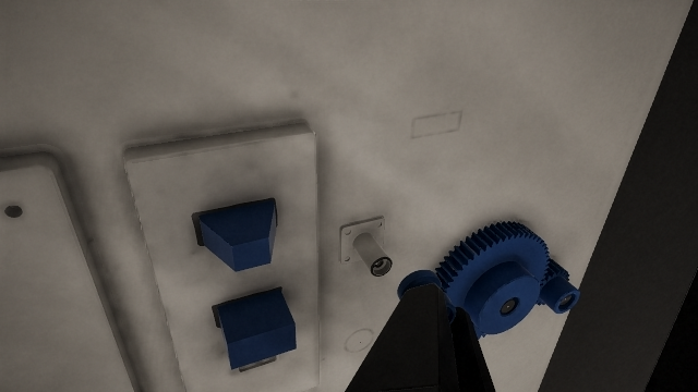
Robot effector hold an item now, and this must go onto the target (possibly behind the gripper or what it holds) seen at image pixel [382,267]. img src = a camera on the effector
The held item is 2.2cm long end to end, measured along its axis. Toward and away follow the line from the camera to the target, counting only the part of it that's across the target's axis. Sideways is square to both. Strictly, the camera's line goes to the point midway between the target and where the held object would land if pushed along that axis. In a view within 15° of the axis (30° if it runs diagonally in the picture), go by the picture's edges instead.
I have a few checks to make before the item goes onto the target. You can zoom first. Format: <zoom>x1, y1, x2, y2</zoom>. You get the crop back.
<zoom>360, 230, 480, 350</zoom>
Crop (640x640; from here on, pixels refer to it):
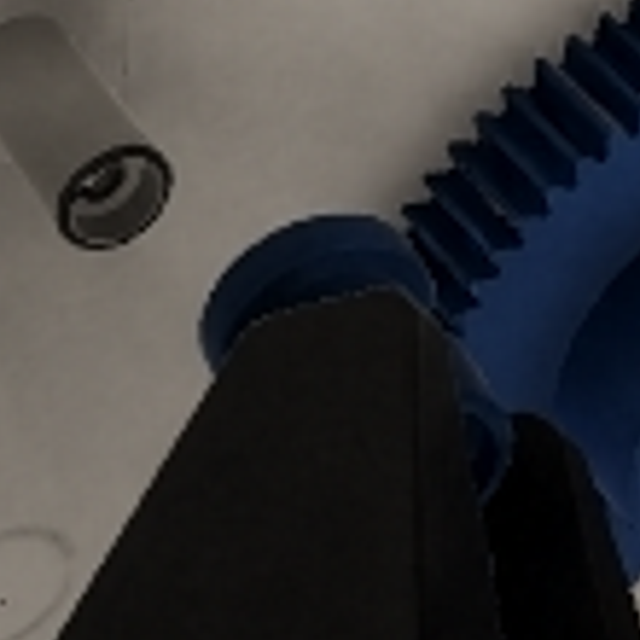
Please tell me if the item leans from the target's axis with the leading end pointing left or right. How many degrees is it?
Right, 7.1°
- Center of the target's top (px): [118, 202]
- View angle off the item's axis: 49.9°
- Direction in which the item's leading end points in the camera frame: [-0.27, -0.52, 0.81]
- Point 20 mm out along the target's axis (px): [275, 413]
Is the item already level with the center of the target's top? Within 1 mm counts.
No
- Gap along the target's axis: 13.7 mm
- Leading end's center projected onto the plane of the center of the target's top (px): [197, 162]
